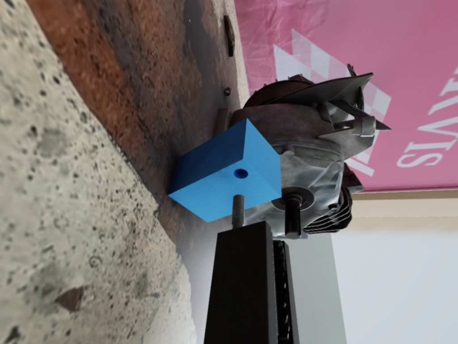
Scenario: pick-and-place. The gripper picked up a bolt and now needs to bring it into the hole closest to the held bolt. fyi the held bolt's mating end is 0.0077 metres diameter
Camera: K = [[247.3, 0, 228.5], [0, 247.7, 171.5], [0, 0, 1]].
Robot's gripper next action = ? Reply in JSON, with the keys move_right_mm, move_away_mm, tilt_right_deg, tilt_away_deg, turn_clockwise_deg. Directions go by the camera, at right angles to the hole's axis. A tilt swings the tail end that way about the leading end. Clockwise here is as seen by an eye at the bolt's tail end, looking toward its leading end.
{"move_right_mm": -0.4, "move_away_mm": -8.6, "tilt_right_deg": -2, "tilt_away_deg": 1, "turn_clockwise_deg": 0}
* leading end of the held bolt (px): (239, 198)
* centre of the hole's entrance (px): (240, 173)
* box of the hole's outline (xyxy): [233, 168, 248, 178]
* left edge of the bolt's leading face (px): (233, 197)
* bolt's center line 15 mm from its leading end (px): (238, 217)
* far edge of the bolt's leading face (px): (238, 201)
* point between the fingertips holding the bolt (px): (253, 241)
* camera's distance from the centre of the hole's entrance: 16.5 cm
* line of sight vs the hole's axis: 49°
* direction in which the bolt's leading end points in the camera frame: [0.06, -0.74, 0.67]
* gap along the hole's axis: 14 mm
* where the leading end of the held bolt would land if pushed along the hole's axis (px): (240, 182)
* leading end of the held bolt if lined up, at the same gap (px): (239, 190)
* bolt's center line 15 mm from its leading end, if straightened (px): (237, 217)
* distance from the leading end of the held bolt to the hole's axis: 9 mm
